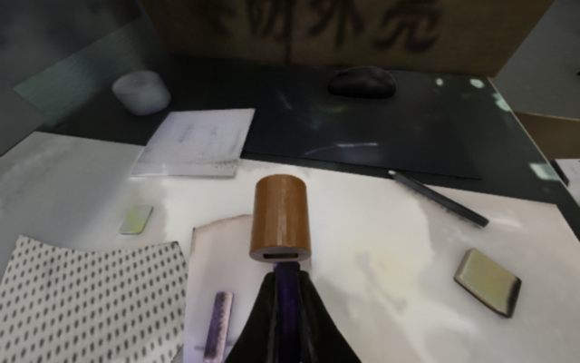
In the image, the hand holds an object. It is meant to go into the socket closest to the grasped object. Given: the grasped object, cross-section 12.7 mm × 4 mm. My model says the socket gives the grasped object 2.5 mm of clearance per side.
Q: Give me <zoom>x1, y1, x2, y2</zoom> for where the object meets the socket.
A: <zoom>210, 183, 390, 363</zoom>
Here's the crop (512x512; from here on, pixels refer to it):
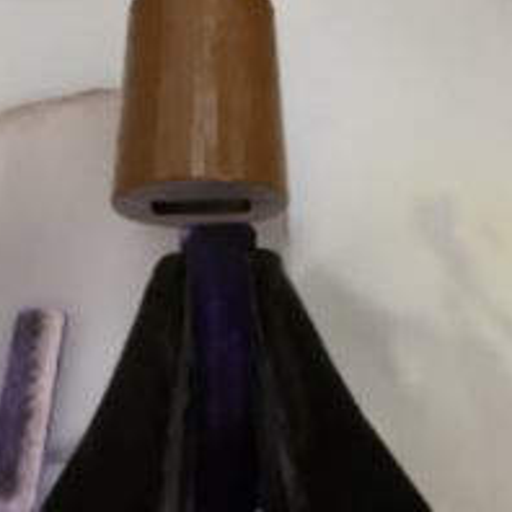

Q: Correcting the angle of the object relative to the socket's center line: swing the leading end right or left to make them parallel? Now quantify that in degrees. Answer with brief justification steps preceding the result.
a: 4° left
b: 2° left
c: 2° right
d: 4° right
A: Leading end at (217, 223)
30 mm back along its center line: (224, 437)
If it were straight, that would be at (219, 451)
The difference has a component of 5.5 px right
At about 6.93 px/mm, that's 5.5 / 6.93 = 0.8 mm
Its rear end leans asin(0.8 / 30) = 2° that way, so its leading end points left
So: c

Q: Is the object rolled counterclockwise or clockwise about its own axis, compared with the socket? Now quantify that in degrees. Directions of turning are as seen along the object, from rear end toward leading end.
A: Clockwise, 7°

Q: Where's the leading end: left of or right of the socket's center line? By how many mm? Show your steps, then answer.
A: Leading end at (217, 223), socket at (201, 207)
Gap along the axis ≈ 3.6 mm
Pushed straight in, it lands at (217, 201)
Its miss has a component of 16.1 px right
Scale that way ≈ 5.72 px/mm
Offset = 16.1 / 5.72 = 2.8 mm
So: Right, 2.8 mm

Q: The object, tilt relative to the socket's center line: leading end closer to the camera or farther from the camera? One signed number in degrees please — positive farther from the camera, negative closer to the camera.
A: -16

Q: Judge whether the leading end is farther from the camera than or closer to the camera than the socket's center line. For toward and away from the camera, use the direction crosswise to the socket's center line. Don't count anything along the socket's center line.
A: Closer

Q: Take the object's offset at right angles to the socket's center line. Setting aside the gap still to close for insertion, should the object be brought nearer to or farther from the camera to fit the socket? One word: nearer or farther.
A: farther
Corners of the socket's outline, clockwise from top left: (148, 201), (251, 199), (249, 213), (153, 214)
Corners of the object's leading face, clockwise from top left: (179, 224), (251, 220), (256, 221), (181, 225)
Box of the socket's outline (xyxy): [148, 199, 251, 214]
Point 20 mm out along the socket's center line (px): (200, 338)
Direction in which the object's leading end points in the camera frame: [-0.04, -0.94, 0.34]
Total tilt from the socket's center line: 16°
